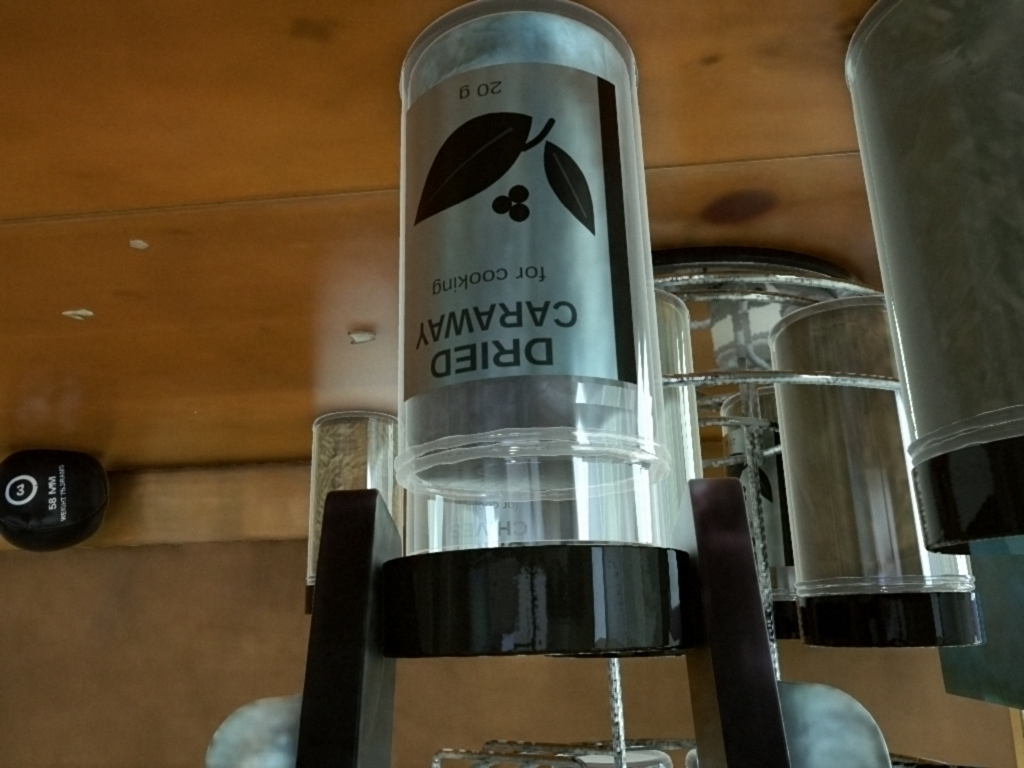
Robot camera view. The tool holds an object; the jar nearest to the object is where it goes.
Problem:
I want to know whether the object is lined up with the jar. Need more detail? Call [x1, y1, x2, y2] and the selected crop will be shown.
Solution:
[200, 188, 780, 768]
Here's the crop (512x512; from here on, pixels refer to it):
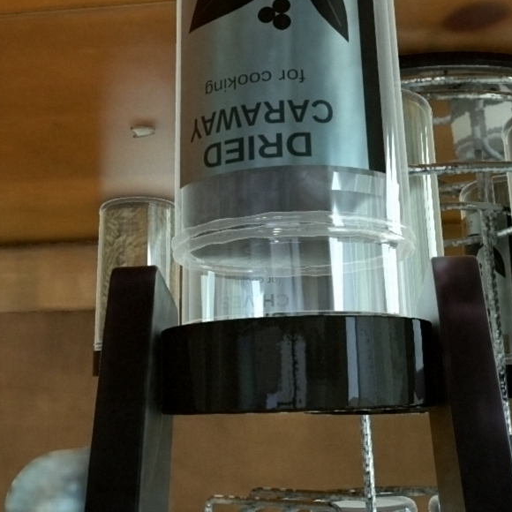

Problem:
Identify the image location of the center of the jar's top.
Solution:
(296, 323)

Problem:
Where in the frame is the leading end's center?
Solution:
(296, 329)

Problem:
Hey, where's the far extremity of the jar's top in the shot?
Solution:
(296, 331)

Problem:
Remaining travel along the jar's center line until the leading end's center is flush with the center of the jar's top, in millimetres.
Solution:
1.8 mm

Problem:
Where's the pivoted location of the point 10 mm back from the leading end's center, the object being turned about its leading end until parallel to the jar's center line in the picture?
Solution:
(298, 393)

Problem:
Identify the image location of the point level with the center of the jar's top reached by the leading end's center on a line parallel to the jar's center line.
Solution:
(295, 318)

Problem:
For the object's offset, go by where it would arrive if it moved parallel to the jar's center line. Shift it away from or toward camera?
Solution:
Away

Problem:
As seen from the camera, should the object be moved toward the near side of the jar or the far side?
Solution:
far
